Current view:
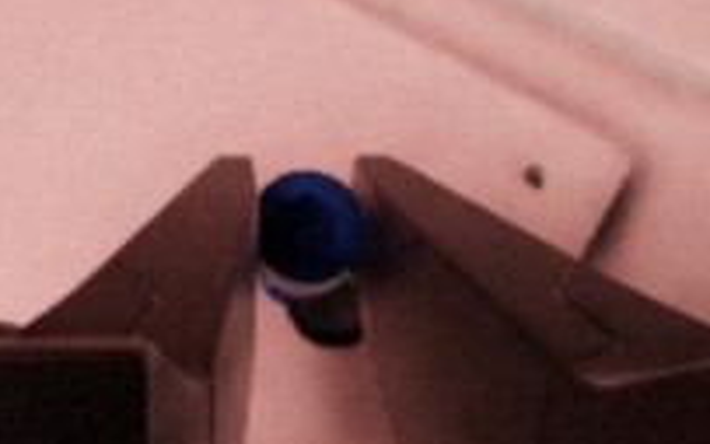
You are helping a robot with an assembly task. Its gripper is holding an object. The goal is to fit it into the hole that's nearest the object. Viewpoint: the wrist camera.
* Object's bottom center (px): (288, 274)
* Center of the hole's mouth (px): (332, 298)
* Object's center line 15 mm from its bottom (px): (297, 250)
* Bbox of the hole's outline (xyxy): [300, 265, 365, 331]
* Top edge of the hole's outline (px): (331, 265)
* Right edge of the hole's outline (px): (365, 297)
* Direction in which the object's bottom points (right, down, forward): [0.00, 0.38, 0.92]
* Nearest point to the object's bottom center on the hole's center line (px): (332, 295)
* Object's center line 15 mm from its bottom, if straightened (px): (280, 252)
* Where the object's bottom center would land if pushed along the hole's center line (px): (289, 277)

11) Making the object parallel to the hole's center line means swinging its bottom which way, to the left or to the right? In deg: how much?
Right, 8.0°

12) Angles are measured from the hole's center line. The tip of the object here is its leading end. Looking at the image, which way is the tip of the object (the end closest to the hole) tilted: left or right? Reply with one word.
left

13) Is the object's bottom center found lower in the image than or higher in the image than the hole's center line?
Higher

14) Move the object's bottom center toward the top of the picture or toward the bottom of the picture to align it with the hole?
Down
